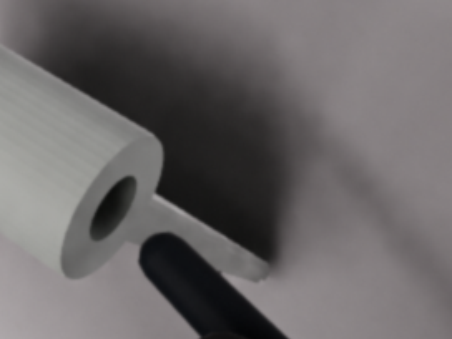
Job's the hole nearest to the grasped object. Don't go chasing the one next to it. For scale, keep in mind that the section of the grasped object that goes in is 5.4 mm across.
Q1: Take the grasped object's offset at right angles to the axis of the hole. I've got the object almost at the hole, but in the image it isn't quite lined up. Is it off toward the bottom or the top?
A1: bottom
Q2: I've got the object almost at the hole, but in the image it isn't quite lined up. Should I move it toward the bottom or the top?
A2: top
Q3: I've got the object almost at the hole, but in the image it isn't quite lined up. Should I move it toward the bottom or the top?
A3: top
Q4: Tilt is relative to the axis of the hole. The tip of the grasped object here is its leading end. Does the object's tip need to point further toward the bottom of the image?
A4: Yes
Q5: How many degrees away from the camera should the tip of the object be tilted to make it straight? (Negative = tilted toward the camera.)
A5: -4°
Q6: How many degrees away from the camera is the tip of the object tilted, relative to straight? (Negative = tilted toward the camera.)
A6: 4°
